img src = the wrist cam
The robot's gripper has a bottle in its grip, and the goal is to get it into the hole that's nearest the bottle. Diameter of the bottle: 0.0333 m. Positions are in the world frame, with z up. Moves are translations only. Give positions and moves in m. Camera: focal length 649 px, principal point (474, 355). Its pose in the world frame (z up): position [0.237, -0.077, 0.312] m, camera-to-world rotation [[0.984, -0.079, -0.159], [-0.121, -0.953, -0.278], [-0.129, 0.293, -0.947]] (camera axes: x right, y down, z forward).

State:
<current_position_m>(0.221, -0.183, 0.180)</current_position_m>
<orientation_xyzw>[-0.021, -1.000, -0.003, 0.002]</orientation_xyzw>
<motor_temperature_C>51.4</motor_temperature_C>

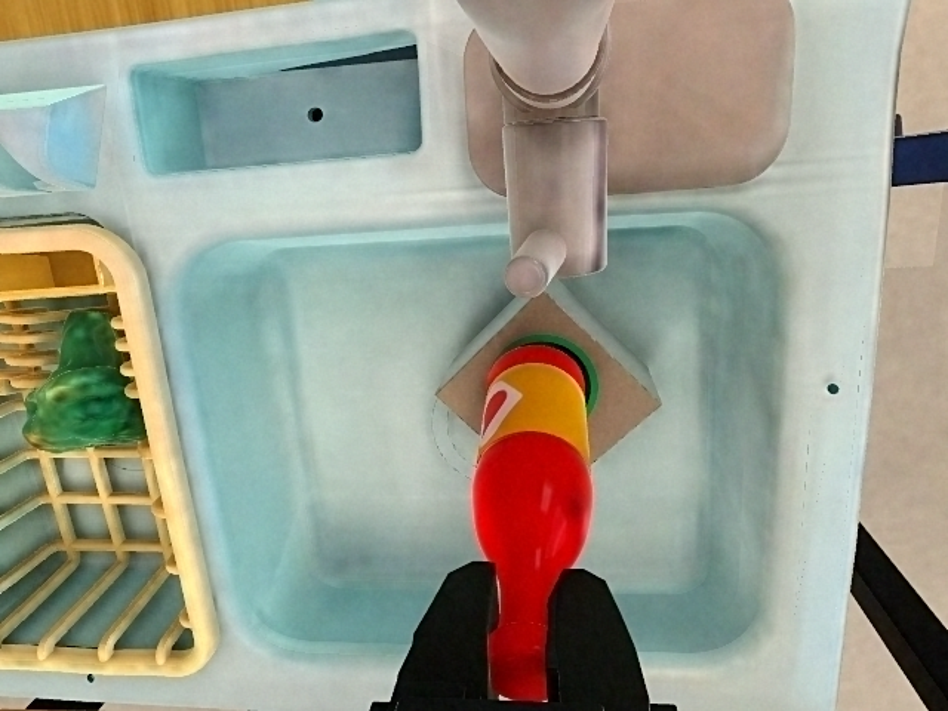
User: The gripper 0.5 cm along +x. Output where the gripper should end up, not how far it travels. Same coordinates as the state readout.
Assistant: (0.226, -0.183, 0.180)
